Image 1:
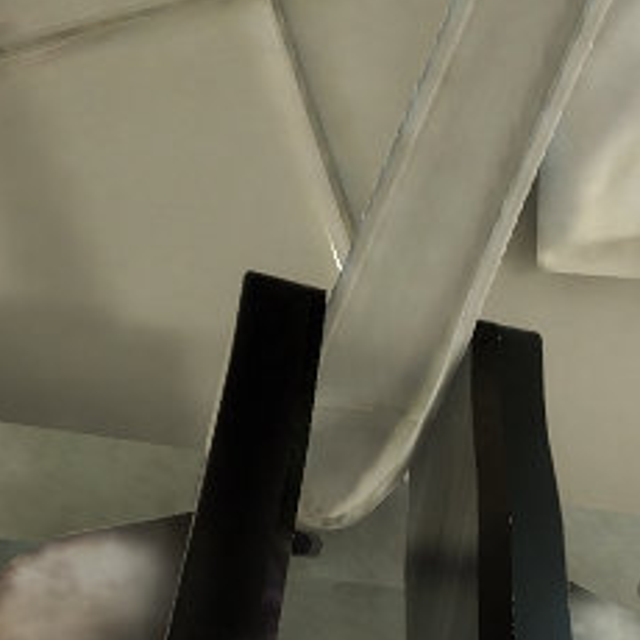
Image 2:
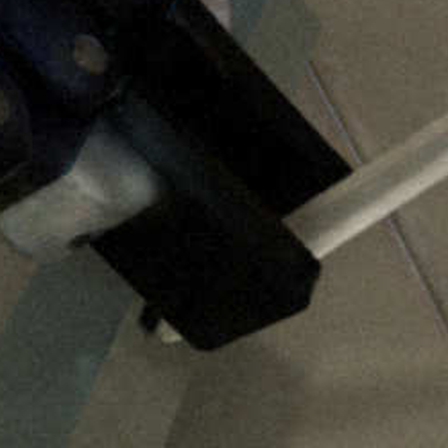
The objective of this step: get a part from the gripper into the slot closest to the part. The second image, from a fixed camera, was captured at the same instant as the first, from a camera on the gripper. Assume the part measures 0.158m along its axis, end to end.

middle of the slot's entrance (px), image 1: (242, 533)
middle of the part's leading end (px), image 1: (321, 522)
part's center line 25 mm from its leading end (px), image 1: (372, 394)
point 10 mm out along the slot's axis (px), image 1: (257, 467)
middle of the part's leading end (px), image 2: (161, 329)
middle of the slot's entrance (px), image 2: (160, 295)
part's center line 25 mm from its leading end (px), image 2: (267, 259)
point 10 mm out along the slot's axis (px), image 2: (210, 279)
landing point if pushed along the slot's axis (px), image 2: (147, 334)
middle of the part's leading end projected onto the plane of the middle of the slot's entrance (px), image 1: (316, 539)

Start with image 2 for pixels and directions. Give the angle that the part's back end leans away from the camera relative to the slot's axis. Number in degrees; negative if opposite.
-8.3

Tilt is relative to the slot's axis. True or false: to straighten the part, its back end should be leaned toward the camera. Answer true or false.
false

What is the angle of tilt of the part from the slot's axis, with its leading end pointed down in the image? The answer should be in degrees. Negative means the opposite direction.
11.6

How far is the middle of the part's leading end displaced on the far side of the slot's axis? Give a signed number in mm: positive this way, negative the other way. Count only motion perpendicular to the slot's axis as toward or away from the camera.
-6.3

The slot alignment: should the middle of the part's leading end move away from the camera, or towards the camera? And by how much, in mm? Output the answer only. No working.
6.3 mm away

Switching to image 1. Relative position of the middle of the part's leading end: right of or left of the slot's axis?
right
